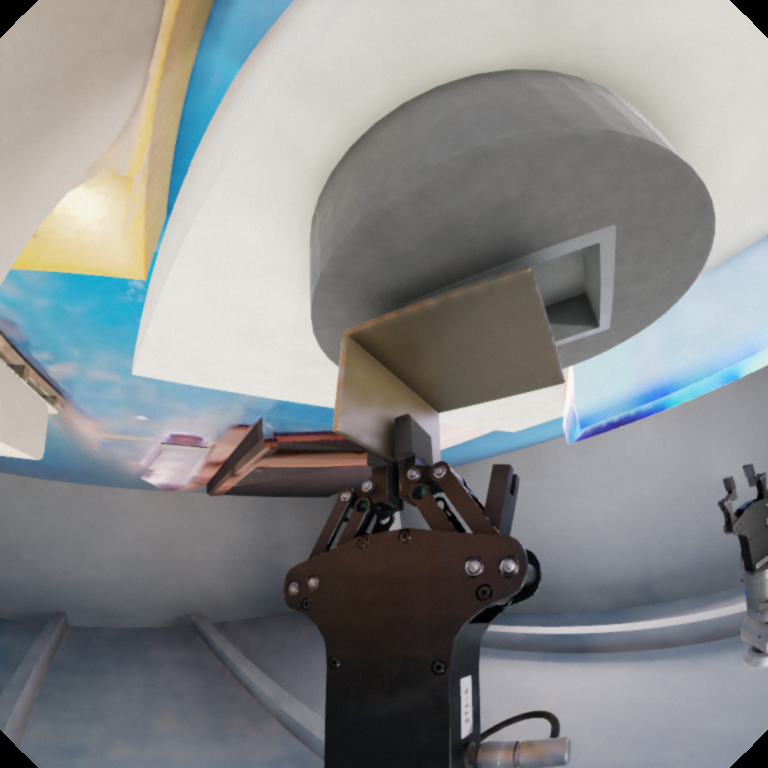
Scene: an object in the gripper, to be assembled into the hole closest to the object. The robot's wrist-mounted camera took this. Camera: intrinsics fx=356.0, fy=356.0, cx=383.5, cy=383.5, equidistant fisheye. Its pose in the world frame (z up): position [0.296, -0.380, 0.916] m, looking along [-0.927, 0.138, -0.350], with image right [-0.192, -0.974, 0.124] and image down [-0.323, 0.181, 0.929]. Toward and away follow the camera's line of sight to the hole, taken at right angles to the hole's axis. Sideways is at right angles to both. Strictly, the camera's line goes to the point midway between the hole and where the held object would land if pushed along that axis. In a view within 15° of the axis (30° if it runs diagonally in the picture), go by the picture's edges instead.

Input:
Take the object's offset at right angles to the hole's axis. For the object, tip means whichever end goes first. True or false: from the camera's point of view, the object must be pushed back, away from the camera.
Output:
True

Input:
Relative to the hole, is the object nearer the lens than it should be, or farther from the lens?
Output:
Nearer

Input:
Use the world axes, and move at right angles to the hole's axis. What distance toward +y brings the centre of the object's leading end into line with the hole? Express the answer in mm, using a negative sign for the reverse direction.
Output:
-36.4

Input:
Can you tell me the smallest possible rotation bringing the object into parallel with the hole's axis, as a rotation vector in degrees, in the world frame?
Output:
[7, -10, 0]

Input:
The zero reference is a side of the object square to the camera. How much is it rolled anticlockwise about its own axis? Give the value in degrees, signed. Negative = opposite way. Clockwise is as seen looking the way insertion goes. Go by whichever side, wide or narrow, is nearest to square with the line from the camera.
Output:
17

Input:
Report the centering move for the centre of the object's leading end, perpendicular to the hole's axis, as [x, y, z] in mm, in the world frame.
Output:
[-16.3, -36.4, 0.0]

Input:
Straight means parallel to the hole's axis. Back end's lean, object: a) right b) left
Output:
b

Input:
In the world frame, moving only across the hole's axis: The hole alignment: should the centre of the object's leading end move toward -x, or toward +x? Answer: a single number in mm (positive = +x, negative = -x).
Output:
-16.3

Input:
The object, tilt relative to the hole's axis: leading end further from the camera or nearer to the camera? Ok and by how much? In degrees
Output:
Further, 11°

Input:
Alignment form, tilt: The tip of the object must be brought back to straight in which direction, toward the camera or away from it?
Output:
The tip must be brought back 11° toward the camera.

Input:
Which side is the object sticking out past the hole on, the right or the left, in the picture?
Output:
left

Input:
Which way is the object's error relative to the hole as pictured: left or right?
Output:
Left
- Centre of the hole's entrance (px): (531, 317)
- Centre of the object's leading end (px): (470, 356)
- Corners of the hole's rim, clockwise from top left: (428, 305), (599, 242), (599, 327), (485, 364)
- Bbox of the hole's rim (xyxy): [428, 242, 599, 364]
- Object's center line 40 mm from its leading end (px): (479, 450)
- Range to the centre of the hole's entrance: 17.8 cm
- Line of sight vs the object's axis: 57°
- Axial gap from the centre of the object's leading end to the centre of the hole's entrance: 21.3 mm
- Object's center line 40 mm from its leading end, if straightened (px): (490, 452)
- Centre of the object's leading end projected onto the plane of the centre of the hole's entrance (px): (459, 312)
